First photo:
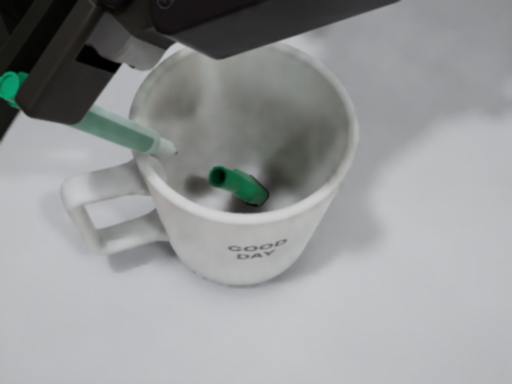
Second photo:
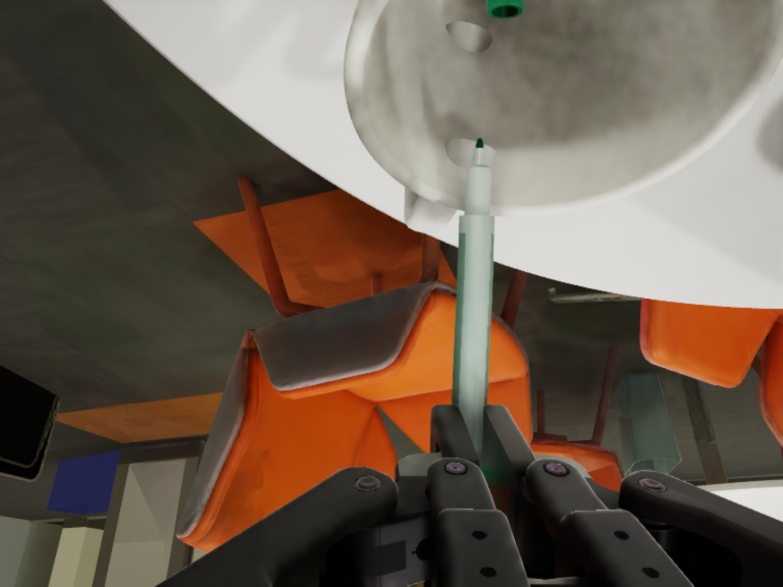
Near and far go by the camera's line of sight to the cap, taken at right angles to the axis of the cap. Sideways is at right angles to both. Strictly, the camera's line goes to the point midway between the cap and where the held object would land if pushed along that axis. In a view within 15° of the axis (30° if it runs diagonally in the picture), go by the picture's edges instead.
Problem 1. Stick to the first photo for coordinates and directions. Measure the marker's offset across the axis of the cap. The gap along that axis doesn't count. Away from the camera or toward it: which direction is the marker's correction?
Toward the camera.
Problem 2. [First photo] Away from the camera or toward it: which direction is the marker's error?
Away from the camera.
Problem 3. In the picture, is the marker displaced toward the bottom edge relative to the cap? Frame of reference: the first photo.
No
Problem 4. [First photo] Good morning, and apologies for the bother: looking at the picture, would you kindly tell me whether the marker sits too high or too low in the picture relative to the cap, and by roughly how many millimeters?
Too high, by 3 mm
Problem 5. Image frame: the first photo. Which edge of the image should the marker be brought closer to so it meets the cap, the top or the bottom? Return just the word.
bottom
